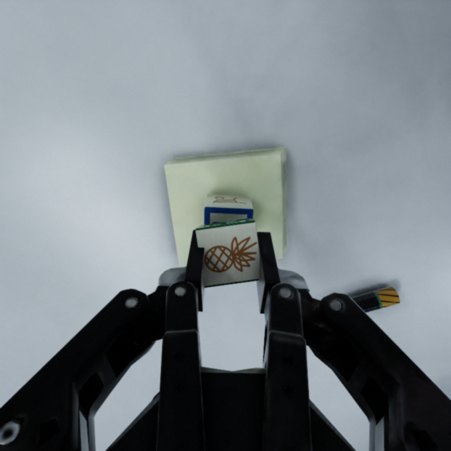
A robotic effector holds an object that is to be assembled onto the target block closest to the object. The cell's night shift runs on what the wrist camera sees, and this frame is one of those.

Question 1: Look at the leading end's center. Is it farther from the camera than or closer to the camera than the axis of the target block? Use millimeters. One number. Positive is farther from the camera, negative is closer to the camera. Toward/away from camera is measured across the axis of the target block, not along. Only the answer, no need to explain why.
5.6
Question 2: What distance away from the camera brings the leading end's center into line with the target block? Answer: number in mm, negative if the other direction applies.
-5.6
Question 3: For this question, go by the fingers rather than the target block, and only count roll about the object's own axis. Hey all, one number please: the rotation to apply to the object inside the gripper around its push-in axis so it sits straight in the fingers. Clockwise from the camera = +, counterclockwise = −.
9°
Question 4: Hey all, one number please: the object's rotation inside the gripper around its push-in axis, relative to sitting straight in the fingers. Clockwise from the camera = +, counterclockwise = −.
-9°
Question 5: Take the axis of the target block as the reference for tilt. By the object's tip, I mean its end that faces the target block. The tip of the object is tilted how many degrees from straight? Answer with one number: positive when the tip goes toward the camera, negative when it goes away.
-18°
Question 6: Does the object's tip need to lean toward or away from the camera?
It needs to lean toward the camera.
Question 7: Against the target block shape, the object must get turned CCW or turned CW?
CW
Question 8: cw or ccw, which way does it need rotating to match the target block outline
cw
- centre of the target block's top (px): (227, 230)
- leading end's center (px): (228, 246)
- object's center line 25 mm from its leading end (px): (229, 253)
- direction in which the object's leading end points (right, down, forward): [0.00, -0.06, 1.00]
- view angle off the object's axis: 8°
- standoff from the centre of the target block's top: 10.1 mm
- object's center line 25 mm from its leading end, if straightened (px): (229, 267)
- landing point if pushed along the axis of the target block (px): (228, 239)
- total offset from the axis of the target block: 5.6 mm
